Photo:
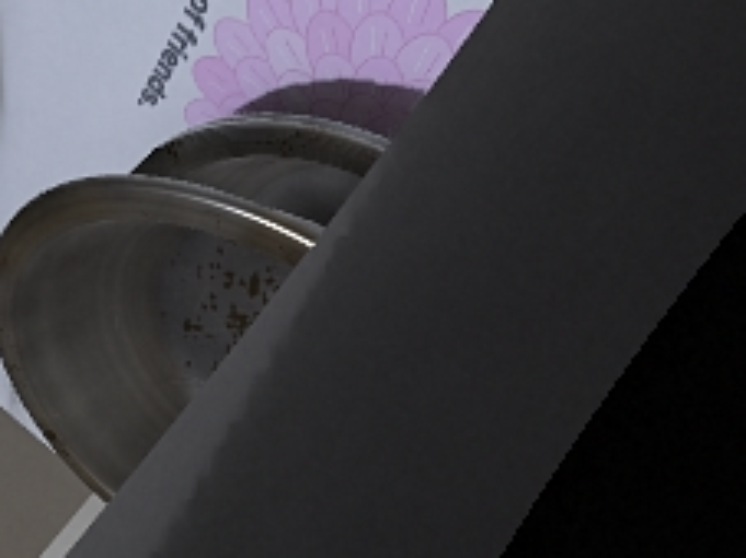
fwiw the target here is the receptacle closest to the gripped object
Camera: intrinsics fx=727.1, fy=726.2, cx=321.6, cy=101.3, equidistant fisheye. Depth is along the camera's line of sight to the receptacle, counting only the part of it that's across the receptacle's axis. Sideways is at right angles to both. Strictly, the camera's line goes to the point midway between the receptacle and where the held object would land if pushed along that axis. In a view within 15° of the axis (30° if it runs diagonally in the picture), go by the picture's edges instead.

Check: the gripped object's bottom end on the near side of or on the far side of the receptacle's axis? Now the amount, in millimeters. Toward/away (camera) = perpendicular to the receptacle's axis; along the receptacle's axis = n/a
near side, 7.5 mm
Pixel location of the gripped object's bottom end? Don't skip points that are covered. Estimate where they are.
[291, 344]
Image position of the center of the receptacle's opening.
[309, 354]
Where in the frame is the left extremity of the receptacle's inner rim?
[127, 233]
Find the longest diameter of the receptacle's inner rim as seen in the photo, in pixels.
440 px
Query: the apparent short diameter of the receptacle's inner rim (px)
301 px
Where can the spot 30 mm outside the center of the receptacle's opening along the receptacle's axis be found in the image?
[273, 409]
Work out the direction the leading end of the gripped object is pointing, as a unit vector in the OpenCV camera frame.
[0.38, -0.38, 0.85]
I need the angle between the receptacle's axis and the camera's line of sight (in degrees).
48.9°
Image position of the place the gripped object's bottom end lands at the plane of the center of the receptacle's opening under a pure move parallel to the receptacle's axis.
[300, 332]
